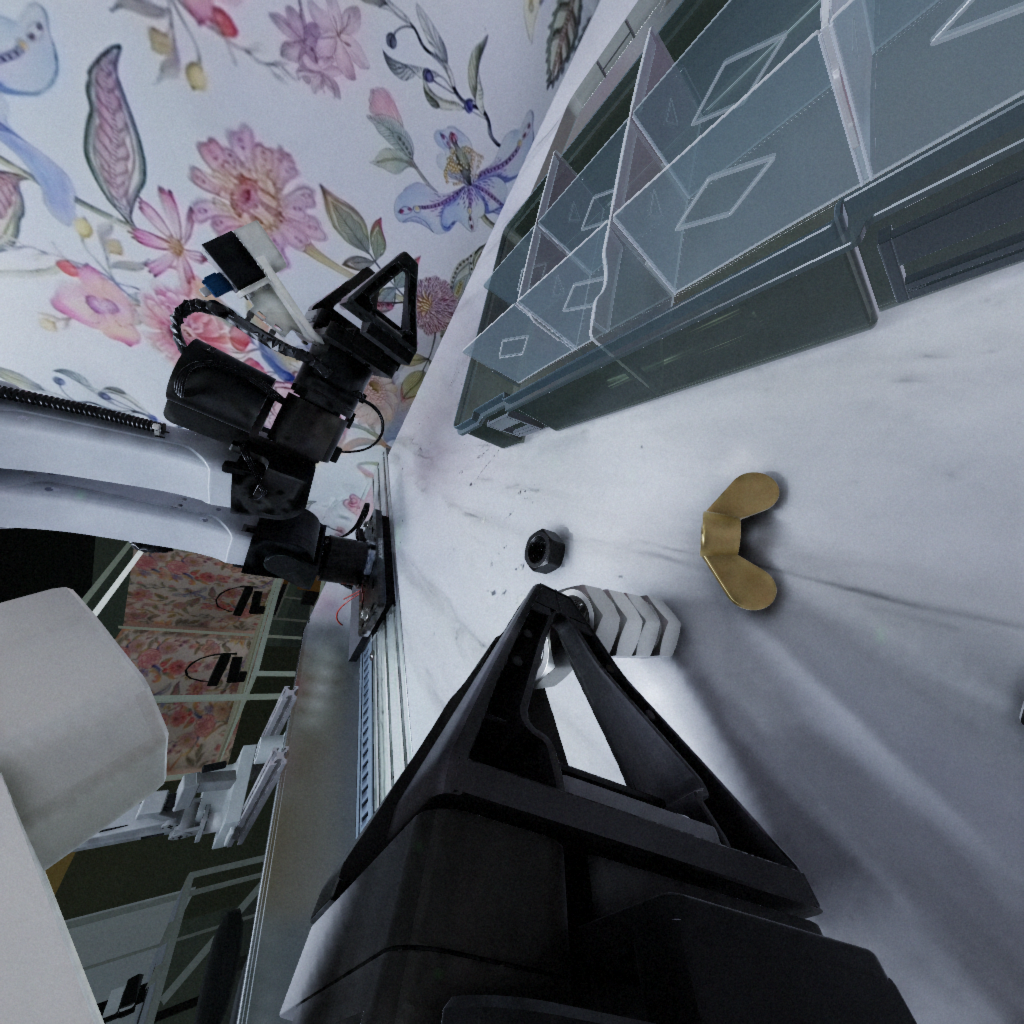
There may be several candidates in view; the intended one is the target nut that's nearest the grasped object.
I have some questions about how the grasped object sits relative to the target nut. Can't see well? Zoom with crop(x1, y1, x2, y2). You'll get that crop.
crop(480, 510, 670, 700)
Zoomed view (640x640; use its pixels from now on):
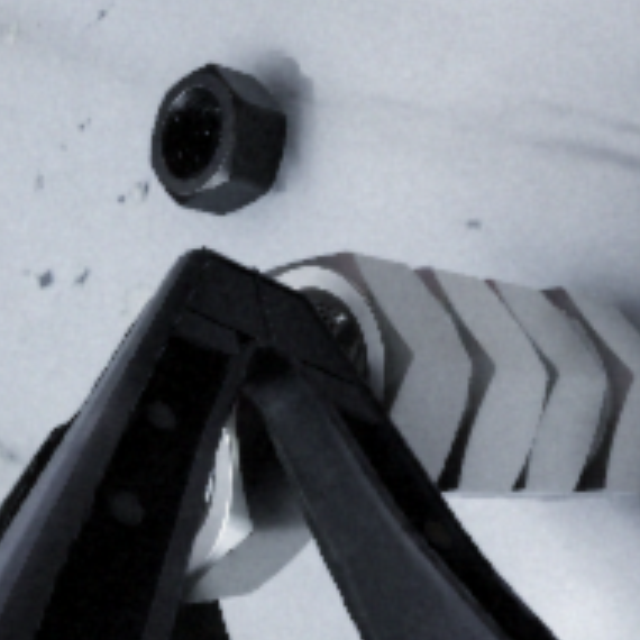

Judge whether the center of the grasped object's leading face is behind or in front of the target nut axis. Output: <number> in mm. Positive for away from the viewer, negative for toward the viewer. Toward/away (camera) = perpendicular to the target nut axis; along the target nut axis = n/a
5.8
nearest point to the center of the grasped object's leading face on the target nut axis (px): (289, 367)
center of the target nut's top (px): (301, 368)

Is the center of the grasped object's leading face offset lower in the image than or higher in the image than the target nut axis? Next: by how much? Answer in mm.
lower, 9.1 mm

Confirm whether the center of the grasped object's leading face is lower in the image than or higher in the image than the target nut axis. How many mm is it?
lower, 9.1 mm
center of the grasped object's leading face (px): (245, 453)
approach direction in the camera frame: [0.79, 0.27, 0.55]

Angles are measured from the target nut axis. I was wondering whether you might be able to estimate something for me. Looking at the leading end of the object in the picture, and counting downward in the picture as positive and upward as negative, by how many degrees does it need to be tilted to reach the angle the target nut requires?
+5°

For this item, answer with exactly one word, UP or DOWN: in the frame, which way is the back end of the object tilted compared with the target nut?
DOWN
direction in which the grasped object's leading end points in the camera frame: [0.80, 0.18, 0.57]
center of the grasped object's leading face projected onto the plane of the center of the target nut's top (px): (258, 454)
